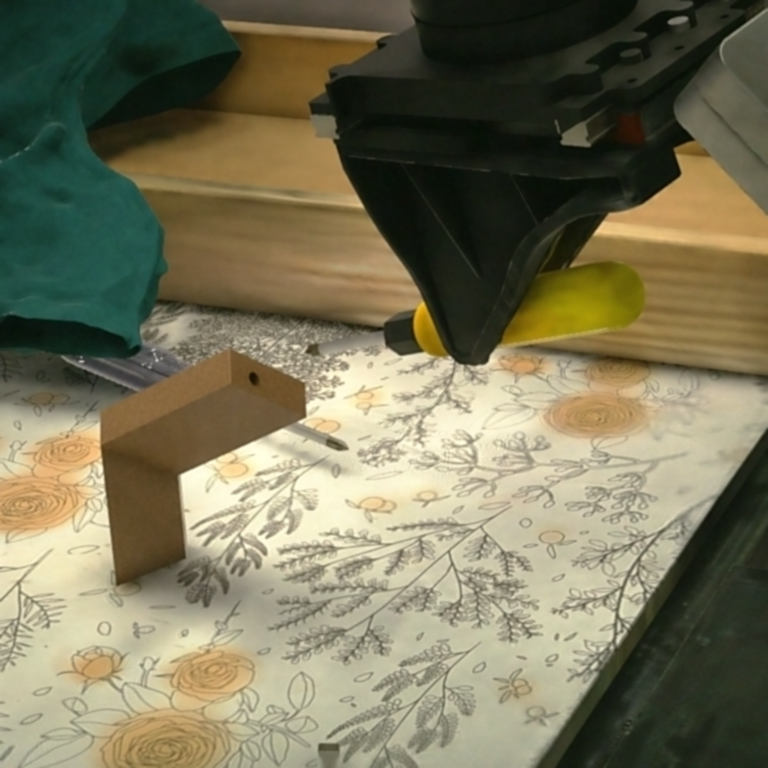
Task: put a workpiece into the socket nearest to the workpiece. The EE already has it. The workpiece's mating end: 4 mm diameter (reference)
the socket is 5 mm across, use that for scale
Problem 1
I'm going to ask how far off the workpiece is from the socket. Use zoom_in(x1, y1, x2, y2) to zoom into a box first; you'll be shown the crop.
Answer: zoom_in(170, 250, 380, 460)
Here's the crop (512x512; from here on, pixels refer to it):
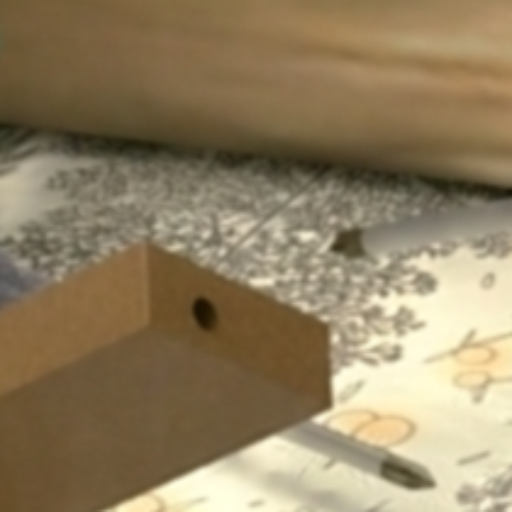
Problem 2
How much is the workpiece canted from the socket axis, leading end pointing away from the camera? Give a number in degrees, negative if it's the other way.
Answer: 17
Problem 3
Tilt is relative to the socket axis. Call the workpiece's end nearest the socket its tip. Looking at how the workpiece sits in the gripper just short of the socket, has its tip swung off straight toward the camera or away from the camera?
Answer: Its tip has swung 17° away from the camera.
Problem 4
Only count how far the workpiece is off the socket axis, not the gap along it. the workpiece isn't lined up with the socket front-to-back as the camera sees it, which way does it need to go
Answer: forward, toward the camera
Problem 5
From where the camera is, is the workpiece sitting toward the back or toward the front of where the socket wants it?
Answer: back
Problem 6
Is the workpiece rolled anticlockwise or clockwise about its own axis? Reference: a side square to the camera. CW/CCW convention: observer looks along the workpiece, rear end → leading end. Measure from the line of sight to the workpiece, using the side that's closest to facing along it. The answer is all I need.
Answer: Clockwise
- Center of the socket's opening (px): (205, 314)
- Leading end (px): (332, 247)
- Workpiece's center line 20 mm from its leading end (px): (427, 230)
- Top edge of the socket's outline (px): (197, 297)
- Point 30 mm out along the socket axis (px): (372, 235)
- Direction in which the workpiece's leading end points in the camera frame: [-0.63, 0.10, 0.77]
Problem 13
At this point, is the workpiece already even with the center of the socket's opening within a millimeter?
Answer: No
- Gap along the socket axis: 21.6 mm
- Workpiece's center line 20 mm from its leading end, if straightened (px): (446, 193)
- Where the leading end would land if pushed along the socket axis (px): (213, 304)
